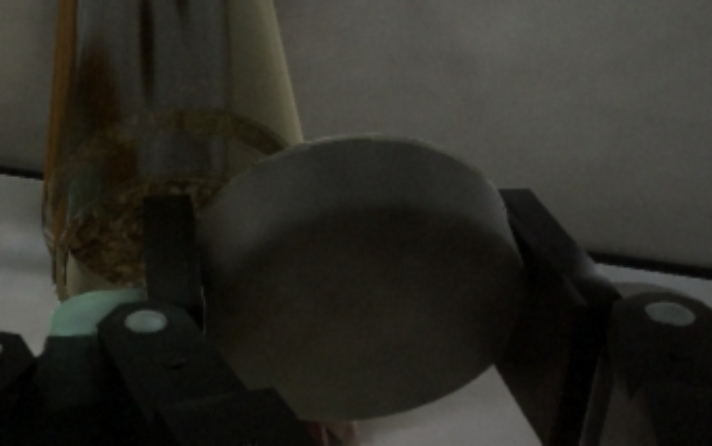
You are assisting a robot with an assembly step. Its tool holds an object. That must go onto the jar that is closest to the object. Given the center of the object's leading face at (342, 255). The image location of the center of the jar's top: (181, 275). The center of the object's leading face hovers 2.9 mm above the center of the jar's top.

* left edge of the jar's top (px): (53, 293)
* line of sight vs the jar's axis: 42°
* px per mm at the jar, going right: 6.7
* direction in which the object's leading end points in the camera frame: [0.01, -0.71, 0.70]
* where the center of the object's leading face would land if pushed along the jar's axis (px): (339, 241)
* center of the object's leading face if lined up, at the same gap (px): (182, 288)
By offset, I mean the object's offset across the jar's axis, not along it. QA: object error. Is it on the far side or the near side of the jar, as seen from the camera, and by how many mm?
Near side, 2.2 mm
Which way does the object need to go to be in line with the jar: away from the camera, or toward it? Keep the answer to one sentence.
It needs to go away from the camera.
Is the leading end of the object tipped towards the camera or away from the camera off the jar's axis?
towards
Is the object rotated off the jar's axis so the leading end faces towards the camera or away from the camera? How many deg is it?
4° towards
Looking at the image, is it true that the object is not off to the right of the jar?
No
